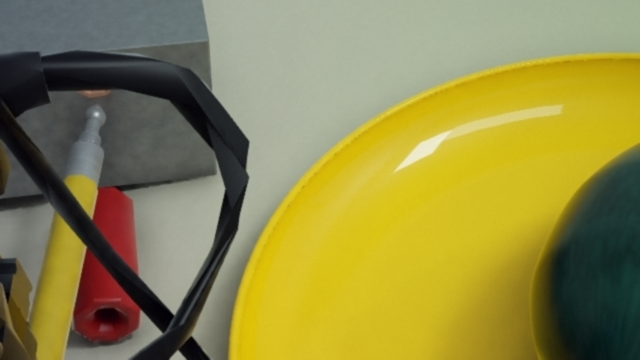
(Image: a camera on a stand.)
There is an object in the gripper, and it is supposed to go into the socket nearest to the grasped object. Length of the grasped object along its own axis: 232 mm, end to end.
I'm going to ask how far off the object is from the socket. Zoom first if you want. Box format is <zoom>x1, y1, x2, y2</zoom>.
<zoom>20, 40, 170, 190</zoom>
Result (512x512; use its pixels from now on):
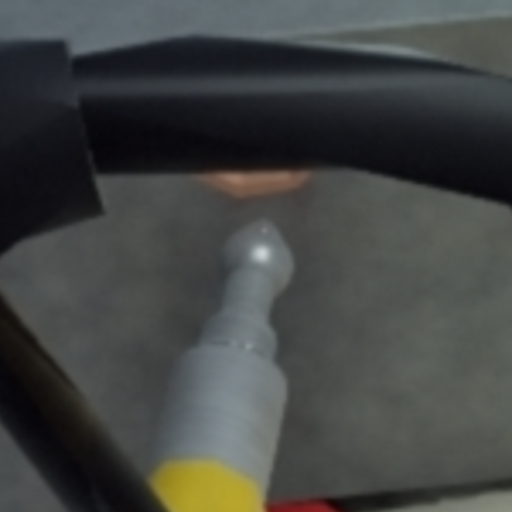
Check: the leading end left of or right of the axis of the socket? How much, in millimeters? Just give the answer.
0 mm
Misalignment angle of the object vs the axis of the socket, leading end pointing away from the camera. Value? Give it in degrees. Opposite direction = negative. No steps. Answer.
-3
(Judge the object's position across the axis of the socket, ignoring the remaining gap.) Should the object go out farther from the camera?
No
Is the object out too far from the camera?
Yes
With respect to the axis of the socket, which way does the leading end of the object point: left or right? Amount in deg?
right, 11°
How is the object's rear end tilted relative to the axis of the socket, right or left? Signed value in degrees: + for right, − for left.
-11
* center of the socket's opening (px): [253, 136]
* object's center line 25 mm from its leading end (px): [214, 451]
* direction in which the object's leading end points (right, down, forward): [0.03, -0.73, 0.68]
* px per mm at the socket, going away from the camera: 9.5
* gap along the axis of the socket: 8 mm
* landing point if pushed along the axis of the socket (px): [259, 160]
